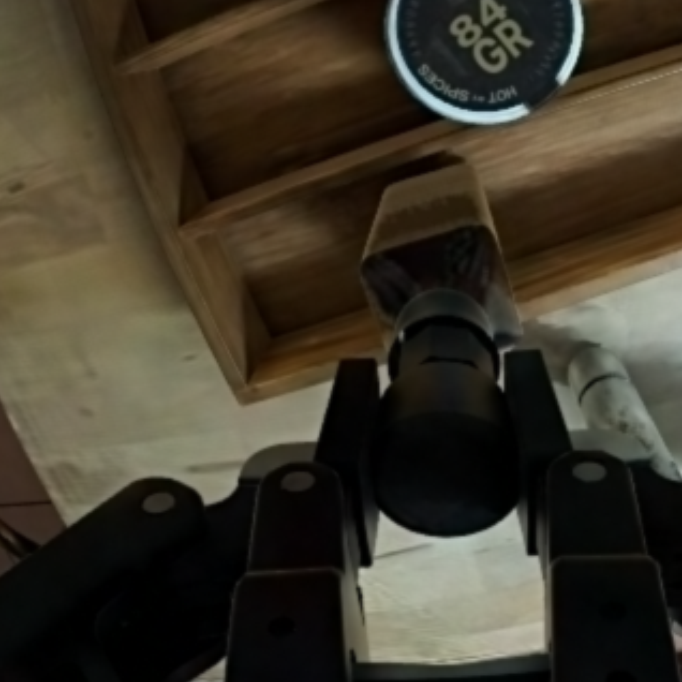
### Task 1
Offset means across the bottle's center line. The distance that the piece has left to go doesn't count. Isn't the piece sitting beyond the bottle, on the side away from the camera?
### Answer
No
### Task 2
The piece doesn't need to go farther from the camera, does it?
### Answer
Yes, it does.
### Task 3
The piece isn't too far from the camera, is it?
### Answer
No, it isn't.
